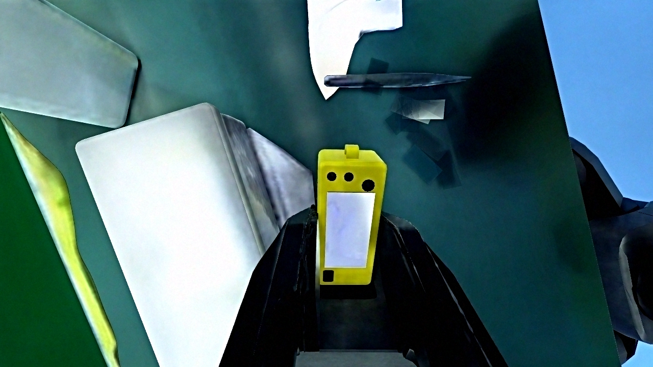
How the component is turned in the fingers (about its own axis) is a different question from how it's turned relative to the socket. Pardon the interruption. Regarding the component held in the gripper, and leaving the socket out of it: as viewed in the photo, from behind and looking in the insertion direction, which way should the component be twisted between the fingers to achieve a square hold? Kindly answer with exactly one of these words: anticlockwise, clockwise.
clockwise
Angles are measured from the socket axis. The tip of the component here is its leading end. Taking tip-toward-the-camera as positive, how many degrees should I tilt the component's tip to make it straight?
-5 degrees
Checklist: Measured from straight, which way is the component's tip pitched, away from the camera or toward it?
The tip is pitched 5° toward the camera.
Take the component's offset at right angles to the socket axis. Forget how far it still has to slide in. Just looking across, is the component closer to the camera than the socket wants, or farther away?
farther away
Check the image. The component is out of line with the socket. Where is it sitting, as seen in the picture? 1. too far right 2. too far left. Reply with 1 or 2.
2
